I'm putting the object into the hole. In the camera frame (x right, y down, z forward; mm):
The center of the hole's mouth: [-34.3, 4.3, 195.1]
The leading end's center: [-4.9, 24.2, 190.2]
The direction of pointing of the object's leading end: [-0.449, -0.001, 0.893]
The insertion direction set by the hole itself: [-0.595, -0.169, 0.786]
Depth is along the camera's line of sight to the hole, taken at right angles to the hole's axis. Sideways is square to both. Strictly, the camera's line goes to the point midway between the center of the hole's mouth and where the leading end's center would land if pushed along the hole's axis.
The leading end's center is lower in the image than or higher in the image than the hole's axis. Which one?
lower
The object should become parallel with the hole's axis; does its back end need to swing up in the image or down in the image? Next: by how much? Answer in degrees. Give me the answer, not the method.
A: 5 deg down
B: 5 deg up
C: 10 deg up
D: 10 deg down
A
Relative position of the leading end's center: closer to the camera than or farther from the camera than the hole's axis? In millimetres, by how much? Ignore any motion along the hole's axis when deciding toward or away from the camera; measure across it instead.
farther, 25.0 mm
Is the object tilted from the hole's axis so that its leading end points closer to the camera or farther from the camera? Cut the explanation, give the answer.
farther
